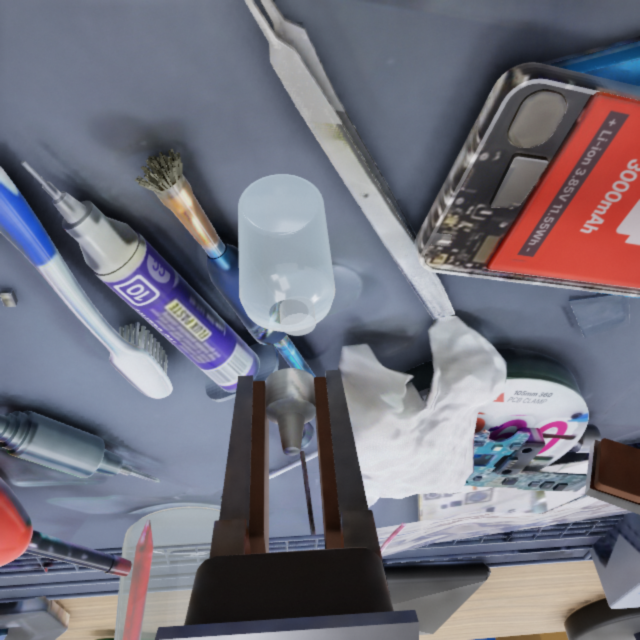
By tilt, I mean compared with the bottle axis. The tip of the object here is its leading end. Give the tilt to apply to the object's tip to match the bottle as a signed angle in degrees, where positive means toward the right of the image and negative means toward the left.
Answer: -3.2°
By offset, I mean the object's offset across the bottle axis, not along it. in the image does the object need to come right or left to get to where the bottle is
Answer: right
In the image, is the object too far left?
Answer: Yes
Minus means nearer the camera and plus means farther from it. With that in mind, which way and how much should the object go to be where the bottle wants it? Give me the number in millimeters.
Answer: -1.6 mm
